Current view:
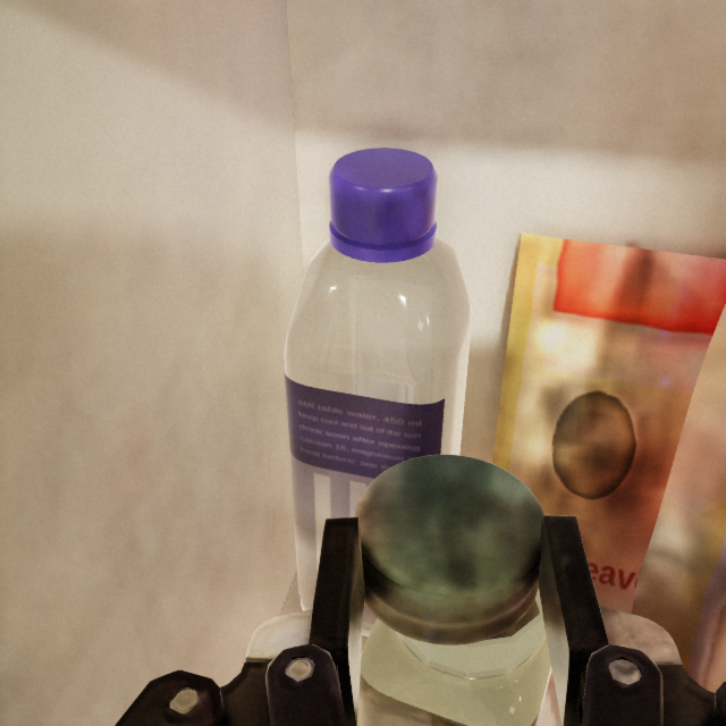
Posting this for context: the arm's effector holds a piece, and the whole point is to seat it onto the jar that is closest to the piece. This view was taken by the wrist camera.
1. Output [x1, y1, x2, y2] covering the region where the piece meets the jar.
[250, 286, 690, 726]
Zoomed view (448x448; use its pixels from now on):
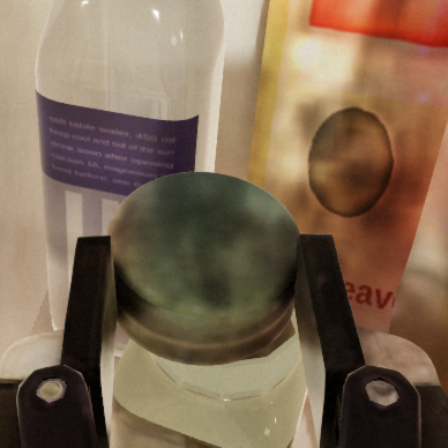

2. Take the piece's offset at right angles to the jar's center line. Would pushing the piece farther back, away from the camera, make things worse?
No

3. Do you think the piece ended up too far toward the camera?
Yes

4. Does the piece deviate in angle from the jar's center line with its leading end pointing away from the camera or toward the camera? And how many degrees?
1° toward
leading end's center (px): (199, 283)
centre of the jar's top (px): (225, 296)
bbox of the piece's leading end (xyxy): [105, 214, 295, 366]
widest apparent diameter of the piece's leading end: 191 px
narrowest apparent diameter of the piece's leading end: 150 px
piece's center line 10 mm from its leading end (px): (201, 253)
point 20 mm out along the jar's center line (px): (231, 239)
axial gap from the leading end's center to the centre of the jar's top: 6.5 mm
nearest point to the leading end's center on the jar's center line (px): (227, 278)
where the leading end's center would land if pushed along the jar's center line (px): (198, 300)
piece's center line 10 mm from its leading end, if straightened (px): (201, 254)
